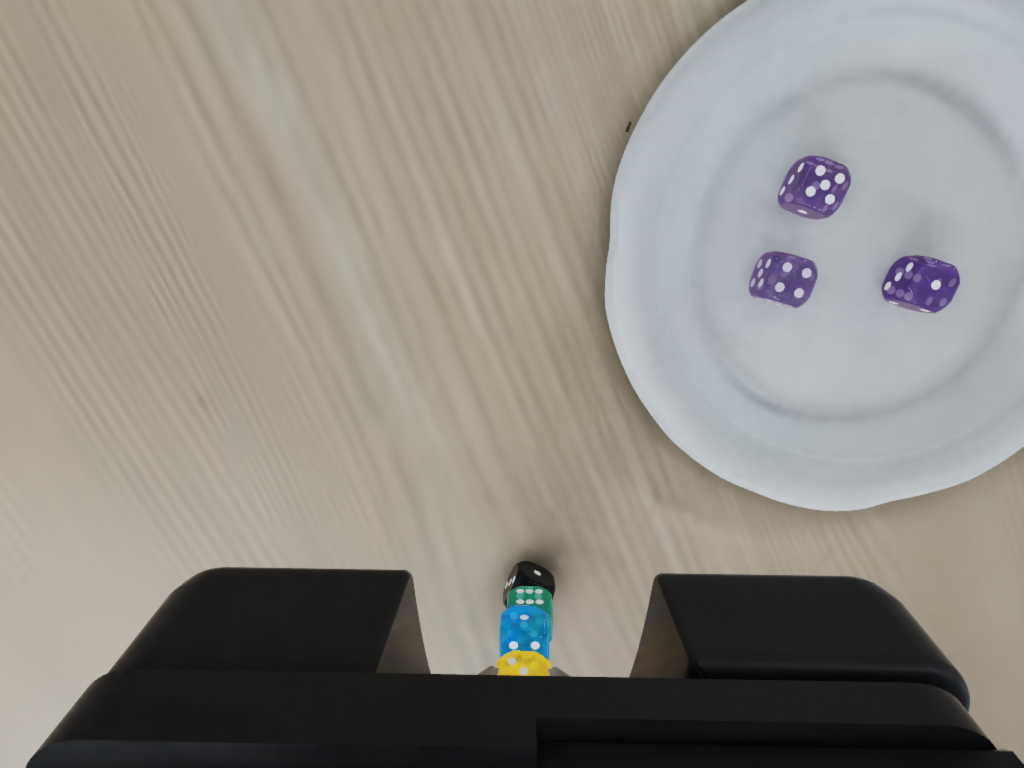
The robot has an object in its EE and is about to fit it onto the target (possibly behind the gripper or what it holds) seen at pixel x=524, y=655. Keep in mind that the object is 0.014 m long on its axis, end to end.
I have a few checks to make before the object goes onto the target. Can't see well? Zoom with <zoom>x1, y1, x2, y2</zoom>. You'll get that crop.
<zoom>470, 600, 580, 710</zoom>
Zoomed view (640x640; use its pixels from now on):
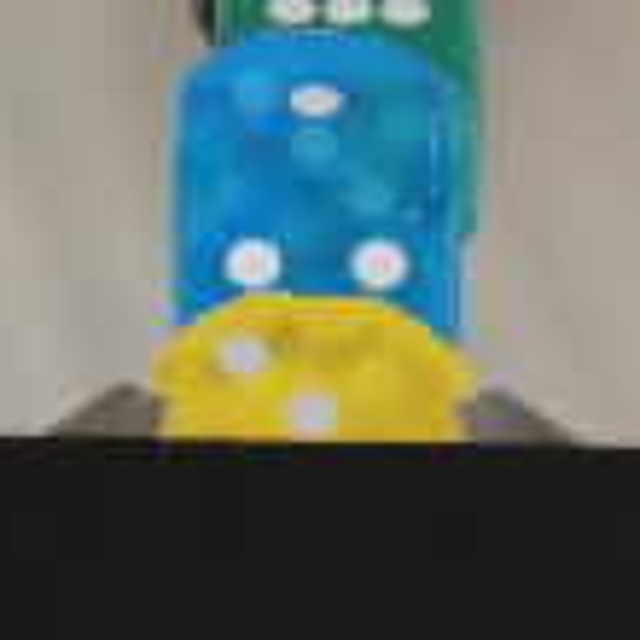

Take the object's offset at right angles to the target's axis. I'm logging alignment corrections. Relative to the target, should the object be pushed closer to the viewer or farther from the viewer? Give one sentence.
It should be pushed farther from the viewer.

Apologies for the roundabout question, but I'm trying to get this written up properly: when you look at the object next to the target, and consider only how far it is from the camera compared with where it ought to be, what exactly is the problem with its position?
It's too close to the camera

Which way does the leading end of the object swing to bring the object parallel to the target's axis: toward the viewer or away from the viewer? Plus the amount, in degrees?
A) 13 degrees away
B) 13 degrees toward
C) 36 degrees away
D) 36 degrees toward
A

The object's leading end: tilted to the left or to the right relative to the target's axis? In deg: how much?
1 degree right

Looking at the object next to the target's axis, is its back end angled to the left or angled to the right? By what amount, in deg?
1 degree left
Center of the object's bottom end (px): (308, 392)
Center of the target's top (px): (316, 320)
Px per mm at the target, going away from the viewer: 18.7
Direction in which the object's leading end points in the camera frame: [0.02, -0.40, 0.91]
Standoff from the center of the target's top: 7.4 mm
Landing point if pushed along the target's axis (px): (306, 287)
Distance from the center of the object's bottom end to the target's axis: 1.8 mm
